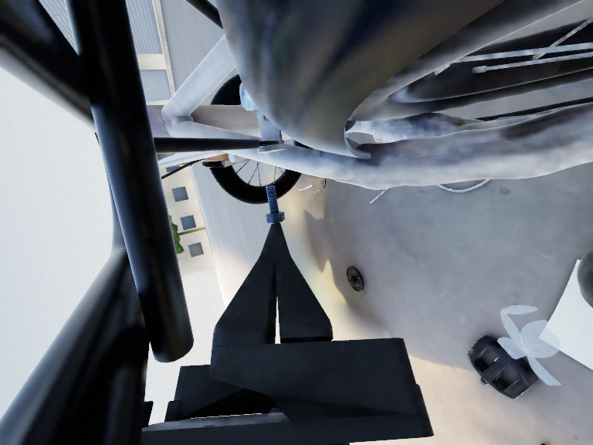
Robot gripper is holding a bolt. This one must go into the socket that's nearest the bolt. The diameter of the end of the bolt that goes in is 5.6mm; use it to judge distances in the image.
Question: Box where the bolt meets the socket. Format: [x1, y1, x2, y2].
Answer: [230, 130, 330, 230]
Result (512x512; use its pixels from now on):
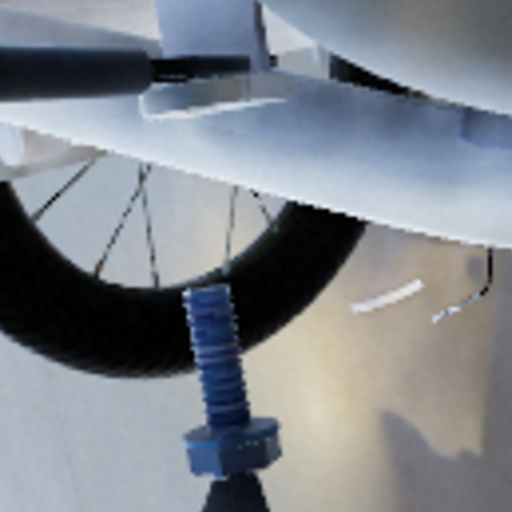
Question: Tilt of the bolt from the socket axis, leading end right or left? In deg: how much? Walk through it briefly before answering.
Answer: Leading end at (206, 289)
20 mm back along its center line: (234, 451)
If it were straight, that would be at (234, 451)
The difference has a component of 0.6 px right
At about 8.25 px/mm, that's 0.6 / 8.25 = 0.1 mm
Its rear end leans asin(0.1 / 20) = 0° that way
Answer: 0°
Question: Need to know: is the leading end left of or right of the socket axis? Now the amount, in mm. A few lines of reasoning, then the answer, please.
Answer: Leading end at (206, 289), socket at (195, 110)
Gap along the axis ≈ 20.3 mm
Pushed straight in, it lands at (175, 112)
Its miss has a component of 20.3 px left
Scale that way ≈ 8.77 px/mm
Offset = 20.3 / 8.77 = 2.3 mm
Answer: Left, 2.3 mm
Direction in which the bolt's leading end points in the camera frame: [-0.15, -0.96, -0.24]
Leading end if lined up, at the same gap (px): (225, 284)
